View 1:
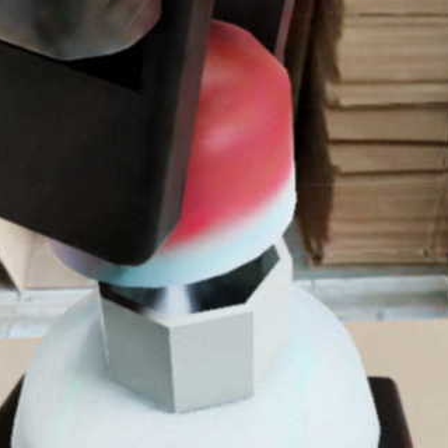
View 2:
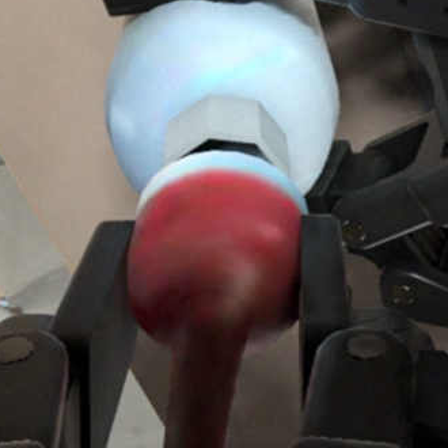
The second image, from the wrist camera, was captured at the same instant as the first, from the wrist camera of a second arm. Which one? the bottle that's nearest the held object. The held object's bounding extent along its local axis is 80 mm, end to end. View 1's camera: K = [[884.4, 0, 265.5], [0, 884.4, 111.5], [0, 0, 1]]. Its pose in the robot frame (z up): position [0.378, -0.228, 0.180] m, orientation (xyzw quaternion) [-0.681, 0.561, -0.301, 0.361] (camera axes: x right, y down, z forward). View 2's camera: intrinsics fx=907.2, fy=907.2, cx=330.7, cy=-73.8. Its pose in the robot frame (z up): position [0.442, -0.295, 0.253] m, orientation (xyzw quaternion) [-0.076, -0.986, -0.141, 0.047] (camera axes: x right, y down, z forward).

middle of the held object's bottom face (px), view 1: (172, 206)
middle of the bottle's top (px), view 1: (189, 250)
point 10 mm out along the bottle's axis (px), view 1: (186, 188)
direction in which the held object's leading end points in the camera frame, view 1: [0.04, 0.88, 0.47]
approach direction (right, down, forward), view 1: [-0.01, 0.83, 0.56]
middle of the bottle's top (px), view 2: (223, 192)
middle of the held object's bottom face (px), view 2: (223, 221)
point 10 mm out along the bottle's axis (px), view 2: (223, 223)
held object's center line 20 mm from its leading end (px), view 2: (213, 303)
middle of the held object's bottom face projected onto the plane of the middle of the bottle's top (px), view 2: (223, 201)
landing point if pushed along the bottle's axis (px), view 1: (175, 245)
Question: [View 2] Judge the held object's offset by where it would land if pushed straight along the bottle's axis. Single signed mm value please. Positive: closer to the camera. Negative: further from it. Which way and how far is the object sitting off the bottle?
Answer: -2.1
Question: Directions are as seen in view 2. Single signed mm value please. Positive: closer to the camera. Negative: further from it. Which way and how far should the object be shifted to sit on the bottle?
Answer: 2.1
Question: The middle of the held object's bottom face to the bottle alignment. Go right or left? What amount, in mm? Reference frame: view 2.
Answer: 0.0 mm
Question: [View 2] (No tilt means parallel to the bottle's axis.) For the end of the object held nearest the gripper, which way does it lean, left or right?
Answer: left
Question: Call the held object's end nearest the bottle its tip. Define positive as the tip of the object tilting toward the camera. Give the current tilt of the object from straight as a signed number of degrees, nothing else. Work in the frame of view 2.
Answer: 5
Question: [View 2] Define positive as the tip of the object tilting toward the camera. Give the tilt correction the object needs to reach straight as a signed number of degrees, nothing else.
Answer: -5
